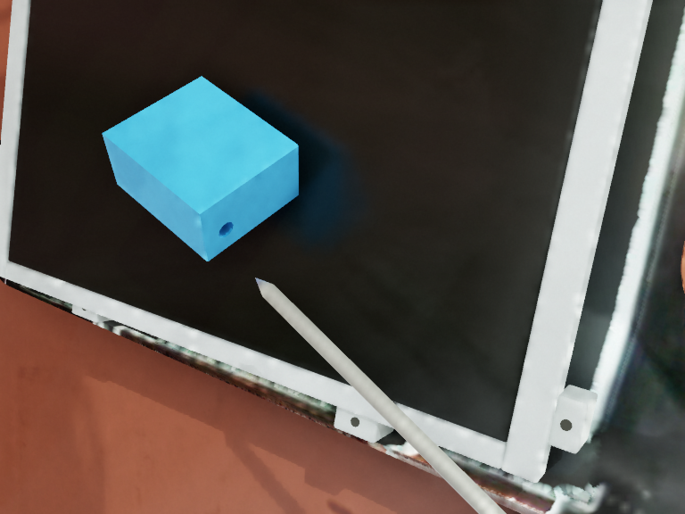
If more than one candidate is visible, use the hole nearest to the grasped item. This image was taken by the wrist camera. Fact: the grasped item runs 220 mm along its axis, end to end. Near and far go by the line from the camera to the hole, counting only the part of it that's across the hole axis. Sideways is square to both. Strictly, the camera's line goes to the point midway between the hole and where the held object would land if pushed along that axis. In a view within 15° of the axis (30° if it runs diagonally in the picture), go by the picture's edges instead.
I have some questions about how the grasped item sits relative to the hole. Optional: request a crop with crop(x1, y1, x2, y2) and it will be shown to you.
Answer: crop(130, 200, 320, 390)
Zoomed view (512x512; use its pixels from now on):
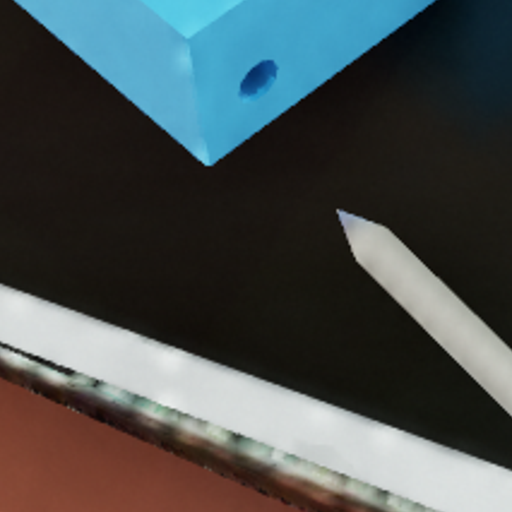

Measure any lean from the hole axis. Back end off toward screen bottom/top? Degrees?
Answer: Toward screen bottom, 4.3°

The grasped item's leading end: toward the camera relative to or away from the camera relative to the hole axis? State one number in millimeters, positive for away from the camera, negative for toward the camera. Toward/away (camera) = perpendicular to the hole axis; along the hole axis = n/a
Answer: -5
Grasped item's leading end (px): (336, 208)
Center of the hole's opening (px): (258, 81)
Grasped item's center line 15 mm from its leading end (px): (428, 301)
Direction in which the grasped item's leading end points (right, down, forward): [-0.69, -0.63, 0.37]
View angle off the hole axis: 58.6 deg

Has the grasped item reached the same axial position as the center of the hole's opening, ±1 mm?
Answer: No
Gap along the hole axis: 20 mm
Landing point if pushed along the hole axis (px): (210, 103)
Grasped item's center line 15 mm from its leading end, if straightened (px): (435, 292)
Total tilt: 4.6 deg
